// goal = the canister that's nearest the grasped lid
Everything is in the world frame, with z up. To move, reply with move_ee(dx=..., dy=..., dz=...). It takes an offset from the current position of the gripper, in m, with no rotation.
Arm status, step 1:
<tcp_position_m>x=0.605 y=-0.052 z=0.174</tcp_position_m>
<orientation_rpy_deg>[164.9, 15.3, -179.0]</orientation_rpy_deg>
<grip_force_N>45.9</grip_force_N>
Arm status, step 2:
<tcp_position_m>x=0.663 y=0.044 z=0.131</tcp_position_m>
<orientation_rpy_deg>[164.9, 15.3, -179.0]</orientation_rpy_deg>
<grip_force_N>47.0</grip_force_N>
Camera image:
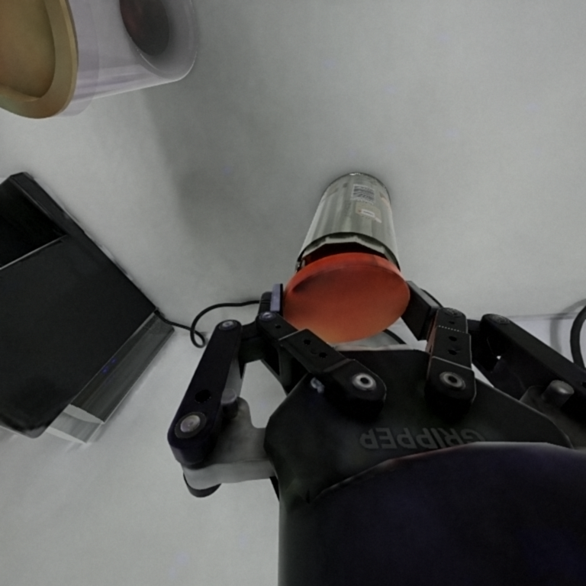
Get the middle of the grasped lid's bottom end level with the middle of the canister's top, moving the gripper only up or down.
move_ee(dx=0.000, dy=0.000, dz=-0.014)
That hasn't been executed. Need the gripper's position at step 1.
x=0.605 y=-0.052 z=0.174
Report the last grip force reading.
47.0 N
